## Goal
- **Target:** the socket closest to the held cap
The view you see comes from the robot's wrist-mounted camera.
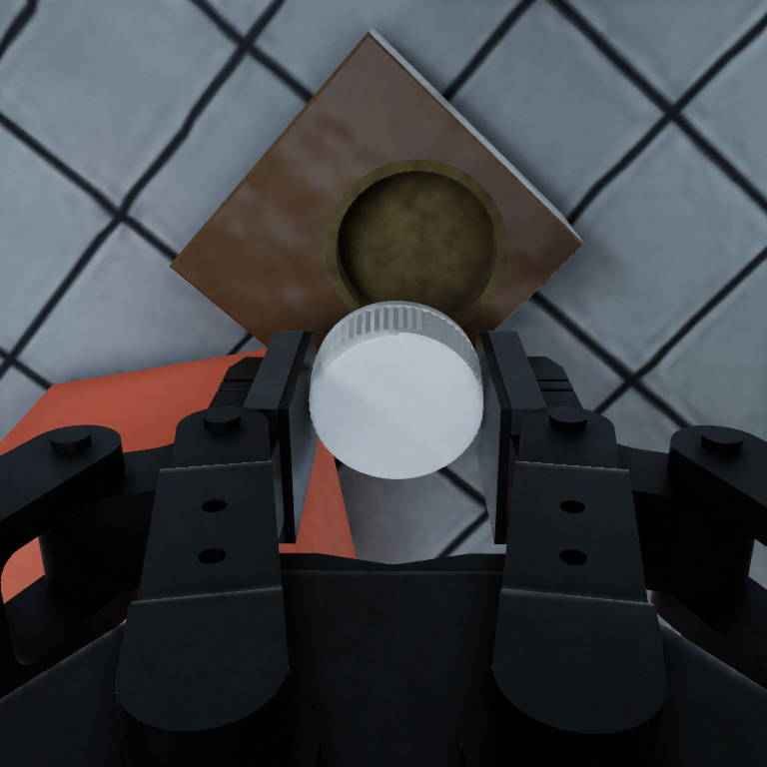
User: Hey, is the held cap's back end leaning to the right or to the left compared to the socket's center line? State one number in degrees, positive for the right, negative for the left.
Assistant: 0
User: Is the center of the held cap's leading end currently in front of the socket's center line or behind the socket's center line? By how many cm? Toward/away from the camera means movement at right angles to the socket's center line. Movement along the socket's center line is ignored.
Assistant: 1.66 cm behind
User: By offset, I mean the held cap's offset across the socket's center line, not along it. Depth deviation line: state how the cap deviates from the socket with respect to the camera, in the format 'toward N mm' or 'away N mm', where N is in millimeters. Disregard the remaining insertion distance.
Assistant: away 16.6 mm
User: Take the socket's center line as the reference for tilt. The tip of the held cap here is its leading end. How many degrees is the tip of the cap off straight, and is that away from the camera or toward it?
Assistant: 6°, toward the camera
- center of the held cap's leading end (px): [396, 375]
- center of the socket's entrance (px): [416, 252]
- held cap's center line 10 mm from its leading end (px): [396, 403]
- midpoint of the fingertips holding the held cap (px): [395, 395]
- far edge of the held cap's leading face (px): [398, 444]
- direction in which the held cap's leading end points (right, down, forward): [0.01, -0.48, 0.88]
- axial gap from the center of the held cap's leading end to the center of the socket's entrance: 2.11 cm
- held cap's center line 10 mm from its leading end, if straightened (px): [396, 398]
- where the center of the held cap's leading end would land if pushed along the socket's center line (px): [396, 334]
